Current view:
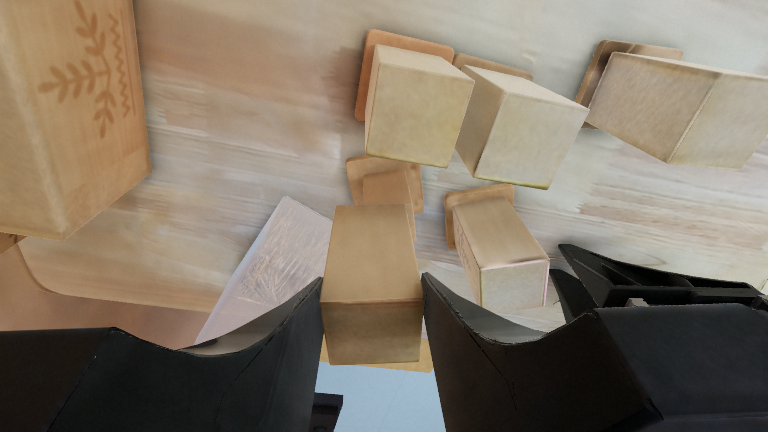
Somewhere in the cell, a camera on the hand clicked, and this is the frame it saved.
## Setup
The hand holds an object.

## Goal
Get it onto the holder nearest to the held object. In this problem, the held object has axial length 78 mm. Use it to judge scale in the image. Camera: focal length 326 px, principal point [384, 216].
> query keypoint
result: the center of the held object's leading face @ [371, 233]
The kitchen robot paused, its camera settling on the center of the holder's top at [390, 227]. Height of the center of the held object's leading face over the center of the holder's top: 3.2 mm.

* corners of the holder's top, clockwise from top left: [361, 210], [413, 203], [417, 242], [370, 249]
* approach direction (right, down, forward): [-0.04, -0.54, 0.84]
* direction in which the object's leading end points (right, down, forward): [-0.05, -0.52, 0.85]
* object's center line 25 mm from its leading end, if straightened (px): [372, 258]
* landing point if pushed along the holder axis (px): [371, 230]
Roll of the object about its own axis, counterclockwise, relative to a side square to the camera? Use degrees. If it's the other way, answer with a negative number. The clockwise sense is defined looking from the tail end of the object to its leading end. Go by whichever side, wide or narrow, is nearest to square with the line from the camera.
1
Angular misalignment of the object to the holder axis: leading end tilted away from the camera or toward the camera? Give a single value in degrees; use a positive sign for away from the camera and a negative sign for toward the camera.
1
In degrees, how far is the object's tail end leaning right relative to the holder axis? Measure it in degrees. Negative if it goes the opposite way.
0
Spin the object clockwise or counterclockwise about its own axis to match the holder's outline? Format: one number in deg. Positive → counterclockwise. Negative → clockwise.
8
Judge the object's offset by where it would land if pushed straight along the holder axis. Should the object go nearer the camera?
Yes
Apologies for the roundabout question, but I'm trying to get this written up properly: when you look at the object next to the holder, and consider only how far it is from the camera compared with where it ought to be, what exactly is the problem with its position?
It's too far from the camera
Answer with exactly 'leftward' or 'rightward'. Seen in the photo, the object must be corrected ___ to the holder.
rightward
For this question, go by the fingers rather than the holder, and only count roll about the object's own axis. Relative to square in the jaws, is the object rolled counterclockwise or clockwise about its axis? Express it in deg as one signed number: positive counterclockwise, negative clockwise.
-1
